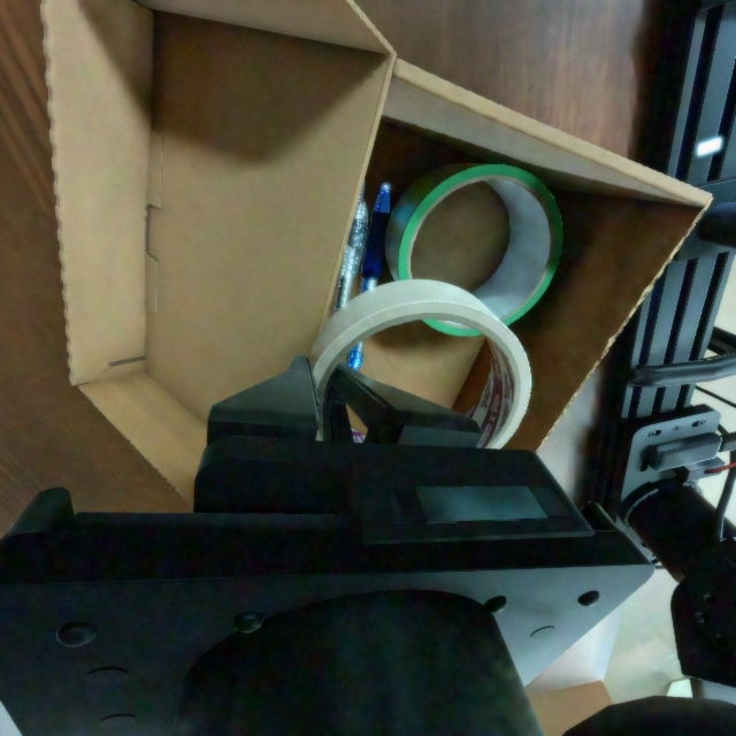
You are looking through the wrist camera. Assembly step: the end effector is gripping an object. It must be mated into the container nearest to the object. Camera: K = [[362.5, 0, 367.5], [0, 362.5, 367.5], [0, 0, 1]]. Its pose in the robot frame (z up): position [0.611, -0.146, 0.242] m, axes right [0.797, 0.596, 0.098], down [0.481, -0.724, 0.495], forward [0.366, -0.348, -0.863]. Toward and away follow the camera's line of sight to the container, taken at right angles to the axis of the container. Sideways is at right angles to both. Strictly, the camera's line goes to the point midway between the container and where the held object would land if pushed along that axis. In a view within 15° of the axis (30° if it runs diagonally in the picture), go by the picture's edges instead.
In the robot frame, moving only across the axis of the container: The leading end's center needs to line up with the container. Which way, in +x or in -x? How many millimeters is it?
19 mm +x
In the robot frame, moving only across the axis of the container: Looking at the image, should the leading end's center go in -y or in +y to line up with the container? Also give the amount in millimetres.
16 mm +y
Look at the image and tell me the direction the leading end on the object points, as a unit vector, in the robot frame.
[0.00, 0.02, -1.00]
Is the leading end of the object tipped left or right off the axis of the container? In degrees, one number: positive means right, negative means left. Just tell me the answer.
1
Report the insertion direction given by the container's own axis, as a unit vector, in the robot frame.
[0.00, 0.00, -1.00]
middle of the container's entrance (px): [458, 365]
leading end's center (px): [407, 376]
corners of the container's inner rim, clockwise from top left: [390, 75], [699, 205], [492, 511], [281, 482]
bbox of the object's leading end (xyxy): [307, 279, 505, 450]
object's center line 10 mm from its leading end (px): [411, 388]
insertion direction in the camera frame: [-0.10, -0.49, 0.86]
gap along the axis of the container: 5 mm
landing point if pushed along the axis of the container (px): [405, 371]
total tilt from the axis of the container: 1°
